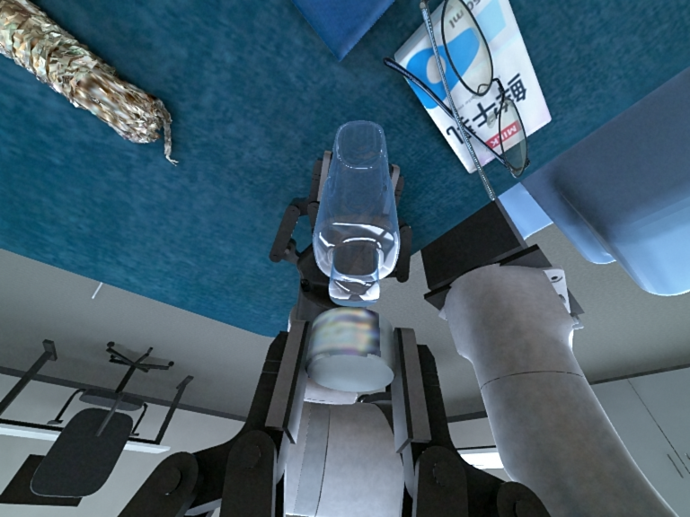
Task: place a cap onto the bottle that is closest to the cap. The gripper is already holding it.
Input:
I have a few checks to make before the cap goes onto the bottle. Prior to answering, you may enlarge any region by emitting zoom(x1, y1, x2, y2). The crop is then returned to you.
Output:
zoom(210, 210, 430, 430)
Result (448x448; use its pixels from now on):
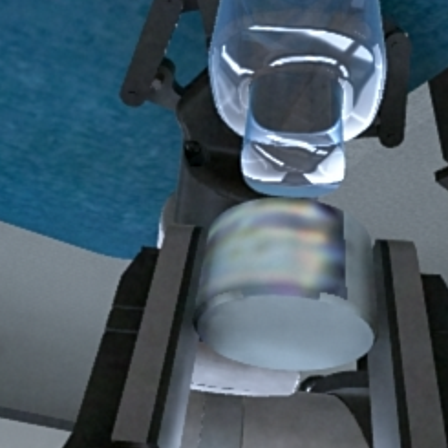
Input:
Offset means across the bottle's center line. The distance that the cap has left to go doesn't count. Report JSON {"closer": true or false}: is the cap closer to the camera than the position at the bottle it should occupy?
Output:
{"closer": true}
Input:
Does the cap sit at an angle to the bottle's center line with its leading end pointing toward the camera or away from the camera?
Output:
away
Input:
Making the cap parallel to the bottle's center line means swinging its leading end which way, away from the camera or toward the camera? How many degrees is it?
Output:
toward, 3 degrees
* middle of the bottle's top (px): [292, 168]
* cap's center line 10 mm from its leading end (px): [287, 293]
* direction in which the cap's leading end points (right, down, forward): [0.06, -0.69, 0.72]
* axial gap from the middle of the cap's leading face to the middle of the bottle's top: 0.0243 m
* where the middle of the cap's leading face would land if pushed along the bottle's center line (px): [293, 152]
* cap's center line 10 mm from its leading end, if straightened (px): [287, 295]
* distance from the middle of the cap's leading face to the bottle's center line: 0.0068 m
